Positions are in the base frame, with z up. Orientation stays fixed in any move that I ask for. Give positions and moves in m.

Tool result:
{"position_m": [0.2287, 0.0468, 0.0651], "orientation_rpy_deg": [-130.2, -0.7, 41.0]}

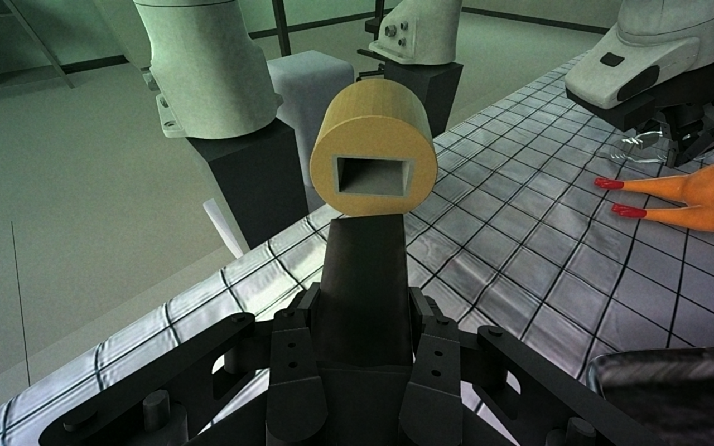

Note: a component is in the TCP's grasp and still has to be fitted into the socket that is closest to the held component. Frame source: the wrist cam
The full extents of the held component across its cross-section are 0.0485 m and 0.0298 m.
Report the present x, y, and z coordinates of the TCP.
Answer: [0.2287, 0.0468, 0.0651]
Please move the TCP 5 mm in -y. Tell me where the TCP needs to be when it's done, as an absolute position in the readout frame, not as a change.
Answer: [0.2287, 0.0418, 0.0651]
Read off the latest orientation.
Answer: [-130.2, -0.7, 41.0]
